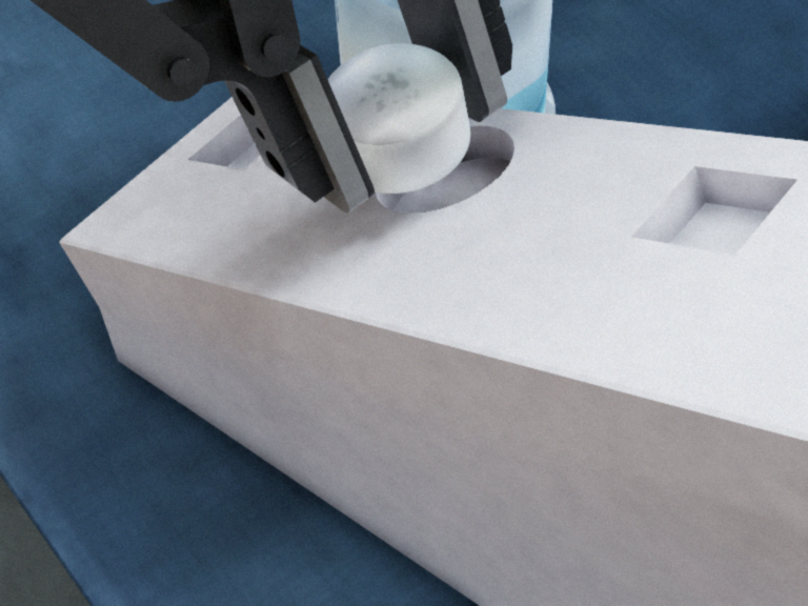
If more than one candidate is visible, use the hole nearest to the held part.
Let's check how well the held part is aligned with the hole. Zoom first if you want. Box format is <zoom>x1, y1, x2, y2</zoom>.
<zoom>240, 0, 560, 320</zoom>
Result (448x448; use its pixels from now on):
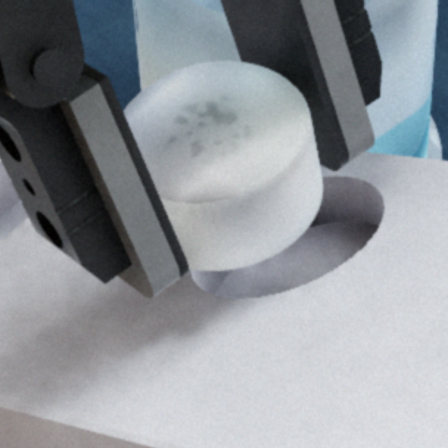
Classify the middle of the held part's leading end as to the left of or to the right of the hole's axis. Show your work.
Leading end at (226,197), hole at (286,235)
Gap along the axis ≈ 11.6 mm
Pushed straight in, it lands at (252,259)
Its miss has a component of 40.4 px left
Scale that way ≈ 6.39 px/mm
Offset = 40.4 / 6.39 = 6.3 mm
Final answer: left
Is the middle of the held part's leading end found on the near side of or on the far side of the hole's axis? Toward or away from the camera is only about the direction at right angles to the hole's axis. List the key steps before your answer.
Leading end at (226,197), hole at (286,235)
Gap along the axis ≈ 11.6 mm
Pushed straight in, it lands at (252,259)
Its miss has a component of 8.2 px to the near side
Scale that way ≈ 3.11 px/mm
Offset = 8.2 / 3.11 = 2.6 mm
Final answer: near side
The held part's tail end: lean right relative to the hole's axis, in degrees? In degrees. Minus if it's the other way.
7
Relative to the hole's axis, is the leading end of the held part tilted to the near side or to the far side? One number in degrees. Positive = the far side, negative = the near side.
18
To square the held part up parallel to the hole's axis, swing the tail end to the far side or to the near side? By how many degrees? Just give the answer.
18° to the far side
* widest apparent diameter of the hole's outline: 205 px
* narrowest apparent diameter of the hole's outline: 100 px
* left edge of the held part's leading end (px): (133,228)
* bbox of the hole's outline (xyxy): [190, 176, 384, 298]
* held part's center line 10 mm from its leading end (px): (215,151)
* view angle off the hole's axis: 61°
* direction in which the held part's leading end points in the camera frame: [0.16, 0.60, 0.78]
